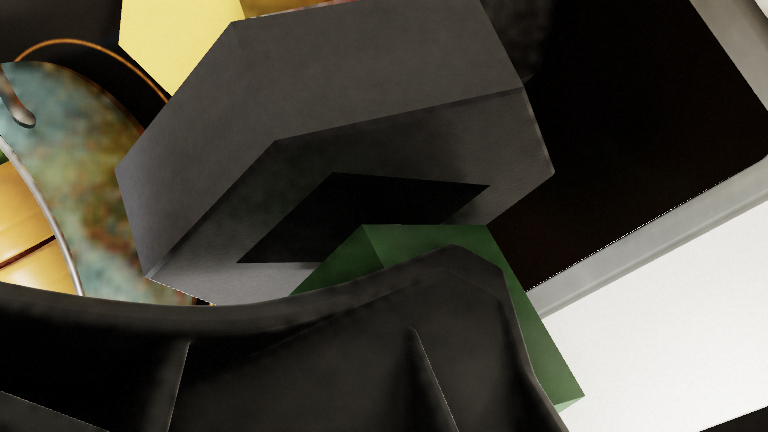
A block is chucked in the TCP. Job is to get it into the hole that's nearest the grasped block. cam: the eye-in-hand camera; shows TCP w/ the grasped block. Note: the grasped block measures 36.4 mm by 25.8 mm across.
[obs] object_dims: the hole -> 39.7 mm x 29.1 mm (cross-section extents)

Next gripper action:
Tilt the block's tail end 5 degrees left, pivoting on its leading end. Move the block 13.0 mm towards the camera. Then slide it straight in.
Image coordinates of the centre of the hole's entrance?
[367, 222]
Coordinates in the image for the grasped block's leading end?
[386, 263]
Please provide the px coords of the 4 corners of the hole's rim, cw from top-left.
[235, 263], [332, 172], [490, 185], [393, 261]
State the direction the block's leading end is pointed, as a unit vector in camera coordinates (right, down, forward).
[-0.43, -0.81, 0.39]
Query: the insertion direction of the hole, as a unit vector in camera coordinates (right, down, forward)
[-0.35, -0.86, 0.38]
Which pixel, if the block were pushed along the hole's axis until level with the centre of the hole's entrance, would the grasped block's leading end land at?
[379, 245]
